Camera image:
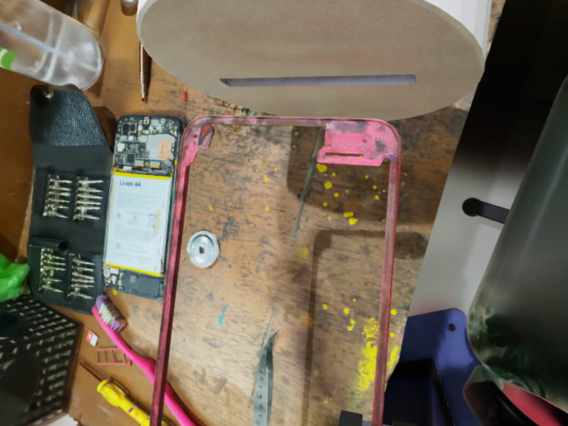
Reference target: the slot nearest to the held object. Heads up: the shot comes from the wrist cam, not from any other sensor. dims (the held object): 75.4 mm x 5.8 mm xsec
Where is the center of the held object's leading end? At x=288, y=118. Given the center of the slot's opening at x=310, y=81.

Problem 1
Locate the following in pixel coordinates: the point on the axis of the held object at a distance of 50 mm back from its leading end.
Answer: x=274, y=267

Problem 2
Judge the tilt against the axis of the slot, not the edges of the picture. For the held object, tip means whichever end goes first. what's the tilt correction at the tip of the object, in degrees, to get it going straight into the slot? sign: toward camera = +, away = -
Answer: +4°

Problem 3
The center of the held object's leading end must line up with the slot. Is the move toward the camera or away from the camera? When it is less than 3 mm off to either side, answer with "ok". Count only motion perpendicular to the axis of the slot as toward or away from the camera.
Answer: Away

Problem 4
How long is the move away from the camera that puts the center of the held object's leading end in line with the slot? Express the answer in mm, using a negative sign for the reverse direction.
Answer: 16

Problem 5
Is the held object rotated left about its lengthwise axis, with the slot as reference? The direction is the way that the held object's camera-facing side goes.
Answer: No

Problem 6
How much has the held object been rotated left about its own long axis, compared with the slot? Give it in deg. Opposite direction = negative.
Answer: -8

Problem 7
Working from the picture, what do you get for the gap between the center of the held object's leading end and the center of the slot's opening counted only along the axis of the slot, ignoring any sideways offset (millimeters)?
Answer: 19 mm

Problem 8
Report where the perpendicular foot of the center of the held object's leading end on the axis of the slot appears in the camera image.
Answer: x=304, y=130

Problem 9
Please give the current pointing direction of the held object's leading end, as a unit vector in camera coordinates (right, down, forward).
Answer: [0.09, -0.99, 0.06]

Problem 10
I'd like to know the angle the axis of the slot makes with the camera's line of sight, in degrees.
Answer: 70°

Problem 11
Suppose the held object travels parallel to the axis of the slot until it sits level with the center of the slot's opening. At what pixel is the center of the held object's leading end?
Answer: x=294, y=61

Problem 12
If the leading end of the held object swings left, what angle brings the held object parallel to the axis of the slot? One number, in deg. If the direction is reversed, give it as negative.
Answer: -1
